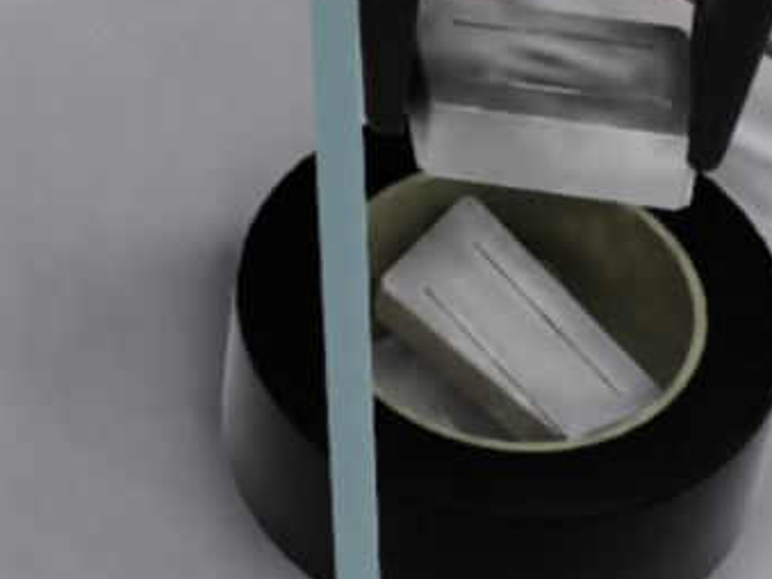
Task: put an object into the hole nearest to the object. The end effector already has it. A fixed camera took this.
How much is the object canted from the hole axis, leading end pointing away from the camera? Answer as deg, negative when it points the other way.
-14.2
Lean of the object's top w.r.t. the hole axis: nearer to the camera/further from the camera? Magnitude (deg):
14.2 degrees further
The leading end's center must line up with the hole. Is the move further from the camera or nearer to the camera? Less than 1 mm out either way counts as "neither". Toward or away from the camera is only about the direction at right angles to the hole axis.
further
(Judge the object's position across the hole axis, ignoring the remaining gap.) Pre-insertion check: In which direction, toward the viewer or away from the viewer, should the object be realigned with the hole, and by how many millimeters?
Away from the viewer, 5.2 mm
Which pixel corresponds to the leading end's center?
(540, 138)
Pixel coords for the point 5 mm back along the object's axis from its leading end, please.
(547, 94)
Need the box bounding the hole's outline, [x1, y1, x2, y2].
[335, 167, 693, 441]
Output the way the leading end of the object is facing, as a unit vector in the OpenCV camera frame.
[-0.11, 0.80, 0.59]
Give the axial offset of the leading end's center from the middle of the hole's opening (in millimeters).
29.7
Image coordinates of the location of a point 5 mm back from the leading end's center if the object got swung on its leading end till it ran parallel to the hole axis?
(546, 102)
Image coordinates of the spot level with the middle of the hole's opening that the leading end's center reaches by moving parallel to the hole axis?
(506, 338)
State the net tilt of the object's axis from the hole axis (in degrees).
14.3
